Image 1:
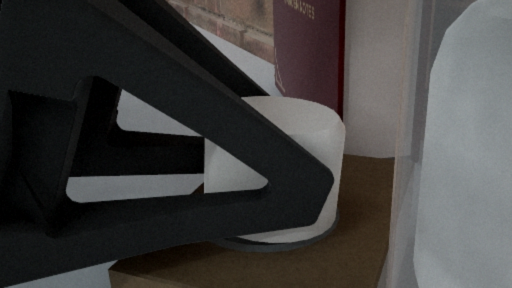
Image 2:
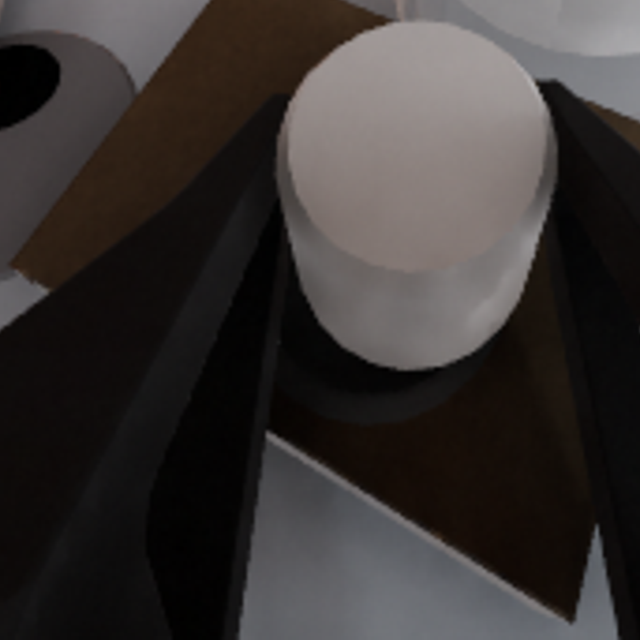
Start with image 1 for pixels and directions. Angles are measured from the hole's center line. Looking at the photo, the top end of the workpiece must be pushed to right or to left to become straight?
left
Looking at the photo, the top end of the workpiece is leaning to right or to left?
right
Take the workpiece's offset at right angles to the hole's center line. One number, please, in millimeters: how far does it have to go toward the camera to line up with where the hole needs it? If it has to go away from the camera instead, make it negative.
-5.5 mm
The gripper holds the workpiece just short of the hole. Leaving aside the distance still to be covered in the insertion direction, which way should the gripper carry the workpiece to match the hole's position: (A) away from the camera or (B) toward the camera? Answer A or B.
A
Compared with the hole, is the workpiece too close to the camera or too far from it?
Too close
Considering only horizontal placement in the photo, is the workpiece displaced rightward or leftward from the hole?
It's displaced rightward.
